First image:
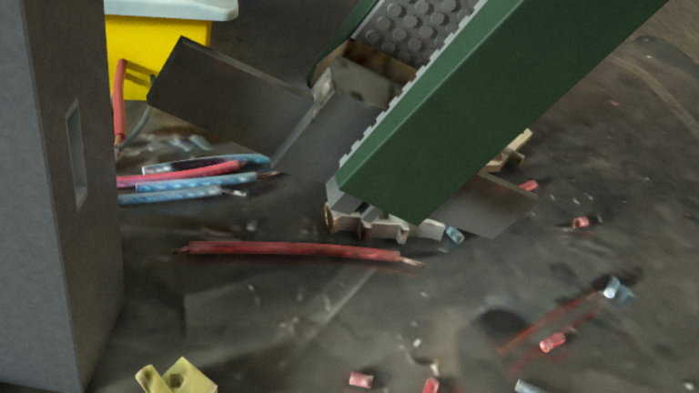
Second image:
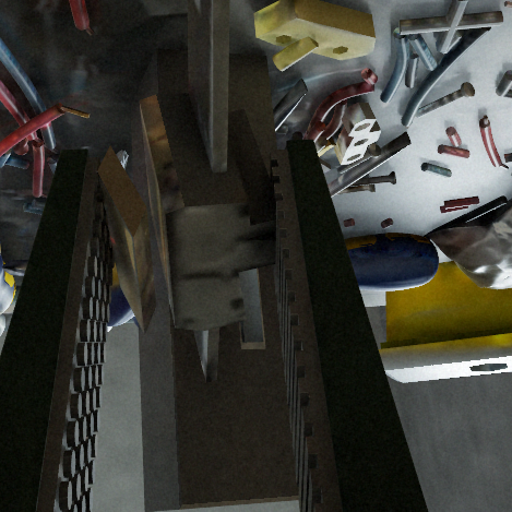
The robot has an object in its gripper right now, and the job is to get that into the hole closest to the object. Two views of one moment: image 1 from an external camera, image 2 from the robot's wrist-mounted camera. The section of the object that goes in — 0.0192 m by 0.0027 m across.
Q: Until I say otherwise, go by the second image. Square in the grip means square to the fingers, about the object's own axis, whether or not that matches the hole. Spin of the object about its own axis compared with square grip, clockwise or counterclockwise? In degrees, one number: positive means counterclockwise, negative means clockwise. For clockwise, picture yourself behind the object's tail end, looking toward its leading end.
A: +11

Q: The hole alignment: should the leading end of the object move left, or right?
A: Right

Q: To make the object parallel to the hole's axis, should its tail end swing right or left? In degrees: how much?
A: Right, 15°

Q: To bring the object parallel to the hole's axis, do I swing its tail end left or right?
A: Right

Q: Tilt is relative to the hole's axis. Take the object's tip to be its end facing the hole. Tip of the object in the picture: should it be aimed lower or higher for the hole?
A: higher

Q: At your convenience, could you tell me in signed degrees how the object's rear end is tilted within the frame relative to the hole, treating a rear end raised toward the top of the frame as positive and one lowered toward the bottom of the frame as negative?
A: +22°

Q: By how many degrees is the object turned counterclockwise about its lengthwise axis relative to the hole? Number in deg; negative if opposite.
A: +5

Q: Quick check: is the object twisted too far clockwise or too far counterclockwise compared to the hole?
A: counterclockwise

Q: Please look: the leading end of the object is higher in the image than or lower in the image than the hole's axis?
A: Lower

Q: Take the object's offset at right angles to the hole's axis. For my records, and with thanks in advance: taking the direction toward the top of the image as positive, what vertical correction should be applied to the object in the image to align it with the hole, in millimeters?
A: +14.4 mm
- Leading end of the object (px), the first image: (162, 70)
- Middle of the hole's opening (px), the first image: (77, 157)
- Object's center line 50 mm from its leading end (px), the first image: (363, 152)
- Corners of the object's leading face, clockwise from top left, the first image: (181, 34), (180, 42), (144, 103), (145, 96)
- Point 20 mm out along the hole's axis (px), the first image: (177, 175)
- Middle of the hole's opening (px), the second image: (248, 296)
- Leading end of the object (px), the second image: (202, 344)
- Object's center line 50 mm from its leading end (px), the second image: (199, 189)
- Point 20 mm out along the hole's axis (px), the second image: (275, 275)
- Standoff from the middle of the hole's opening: 12.4 mm
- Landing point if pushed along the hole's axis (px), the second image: (188, 354)
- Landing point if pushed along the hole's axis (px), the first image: (101, 58)

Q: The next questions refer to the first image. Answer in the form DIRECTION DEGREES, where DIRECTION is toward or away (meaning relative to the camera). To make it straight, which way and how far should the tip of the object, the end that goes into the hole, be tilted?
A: away 25
